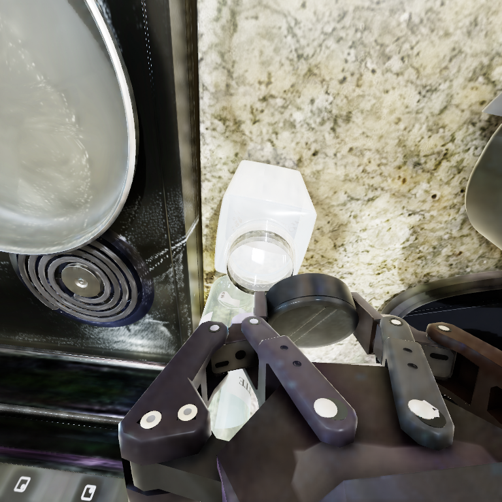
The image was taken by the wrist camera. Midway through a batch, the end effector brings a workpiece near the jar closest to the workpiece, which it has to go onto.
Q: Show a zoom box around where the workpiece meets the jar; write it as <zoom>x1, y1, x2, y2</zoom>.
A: <zoom>190, 110, 470, 390</zoom>
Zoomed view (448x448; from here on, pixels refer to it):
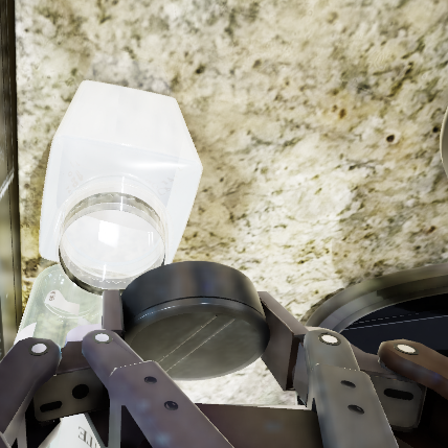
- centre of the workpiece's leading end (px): [186, 304]
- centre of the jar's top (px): [111, 256]
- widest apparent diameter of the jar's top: 114 px
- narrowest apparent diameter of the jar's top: 92 px
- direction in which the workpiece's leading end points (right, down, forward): [0.02, -0.69, 0.73]
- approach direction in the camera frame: [0.07, -0.52, 0.85]
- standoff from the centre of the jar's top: 17 mm
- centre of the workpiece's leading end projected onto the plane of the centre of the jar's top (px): [181, 278]

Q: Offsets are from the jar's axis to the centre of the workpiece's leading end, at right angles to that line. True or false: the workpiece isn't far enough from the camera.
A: False

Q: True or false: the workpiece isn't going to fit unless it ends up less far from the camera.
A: True

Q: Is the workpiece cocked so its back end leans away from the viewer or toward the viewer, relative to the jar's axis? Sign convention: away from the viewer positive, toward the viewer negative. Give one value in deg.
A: 12

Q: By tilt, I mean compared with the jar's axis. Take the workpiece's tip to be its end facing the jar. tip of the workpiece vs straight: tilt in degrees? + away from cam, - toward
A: -12°

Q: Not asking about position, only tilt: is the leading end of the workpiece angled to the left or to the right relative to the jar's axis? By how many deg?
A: 1° left
